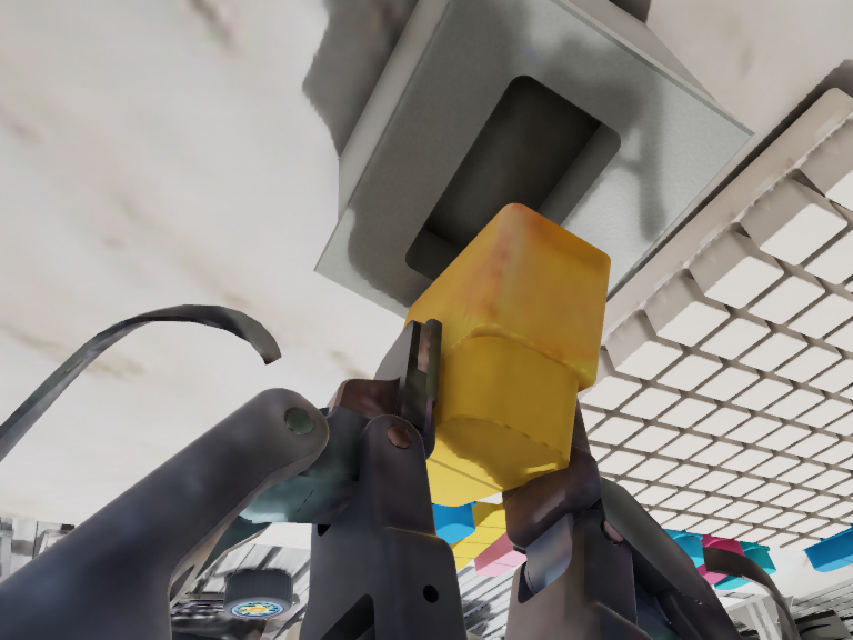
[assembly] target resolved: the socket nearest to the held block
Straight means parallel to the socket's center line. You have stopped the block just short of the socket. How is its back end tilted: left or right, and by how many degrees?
Left, 9°
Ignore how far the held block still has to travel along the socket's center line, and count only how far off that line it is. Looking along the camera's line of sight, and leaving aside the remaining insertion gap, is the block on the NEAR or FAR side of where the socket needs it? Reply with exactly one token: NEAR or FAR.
FAR
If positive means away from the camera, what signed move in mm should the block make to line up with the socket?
-20.5 mm
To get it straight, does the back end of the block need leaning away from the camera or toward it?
Toward the camera
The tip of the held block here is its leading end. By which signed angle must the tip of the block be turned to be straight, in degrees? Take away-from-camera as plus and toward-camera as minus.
+20°
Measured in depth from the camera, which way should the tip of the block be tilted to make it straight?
Away from the camera
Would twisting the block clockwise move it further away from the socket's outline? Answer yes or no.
Yes
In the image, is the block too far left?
Yes
